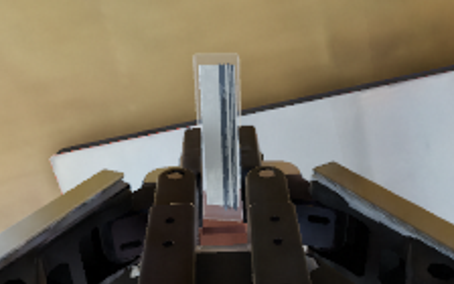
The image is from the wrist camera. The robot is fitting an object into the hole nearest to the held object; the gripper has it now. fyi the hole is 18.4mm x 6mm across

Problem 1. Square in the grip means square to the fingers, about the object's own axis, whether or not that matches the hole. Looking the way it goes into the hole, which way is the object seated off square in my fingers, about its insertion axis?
Clockwise
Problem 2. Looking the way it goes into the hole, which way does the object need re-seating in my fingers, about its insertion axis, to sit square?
Counterclockwise
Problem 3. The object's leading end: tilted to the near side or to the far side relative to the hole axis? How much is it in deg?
near side, 1°
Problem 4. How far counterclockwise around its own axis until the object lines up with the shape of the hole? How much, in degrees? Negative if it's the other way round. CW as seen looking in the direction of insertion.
12
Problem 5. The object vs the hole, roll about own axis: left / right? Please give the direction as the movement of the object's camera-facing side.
left
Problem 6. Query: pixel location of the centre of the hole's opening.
[224, 230]
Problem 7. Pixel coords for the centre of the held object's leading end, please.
[223, 218]
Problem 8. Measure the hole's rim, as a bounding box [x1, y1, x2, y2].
[201, 225, 246, 234]
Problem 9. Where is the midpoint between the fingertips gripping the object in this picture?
[220, 151]
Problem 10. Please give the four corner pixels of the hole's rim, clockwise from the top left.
[201, 227], [245, 225], [246, 233], [201, 234]
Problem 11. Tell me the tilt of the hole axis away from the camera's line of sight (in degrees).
59°
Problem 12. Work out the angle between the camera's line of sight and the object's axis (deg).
60°
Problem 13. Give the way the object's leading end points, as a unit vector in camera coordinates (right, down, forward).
[0.05, 0.90, 0.43]
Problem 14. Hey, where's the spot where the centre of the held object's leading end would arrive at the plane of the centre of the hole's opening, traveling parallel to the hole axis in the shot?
[223, 227]
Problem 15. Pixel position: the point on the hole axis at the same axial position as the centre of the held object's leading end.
[223, 221]
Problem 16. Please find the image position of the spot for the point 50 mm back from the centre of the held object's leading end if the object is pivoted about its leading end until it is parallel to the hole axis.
[218, 101]
